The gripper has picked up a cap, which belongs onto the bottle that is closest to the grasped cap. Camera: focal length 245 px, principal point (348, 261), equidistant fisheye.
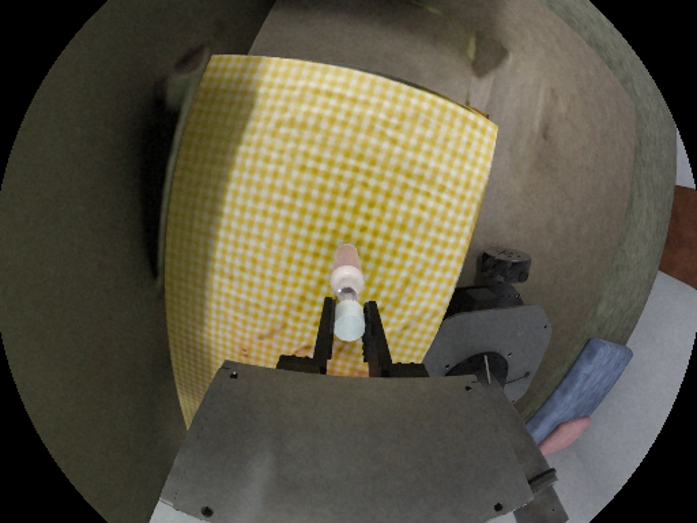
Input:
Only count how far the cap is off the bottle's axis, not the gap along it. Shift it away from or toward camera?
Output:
Toward
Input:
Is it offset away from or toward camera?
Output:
Away
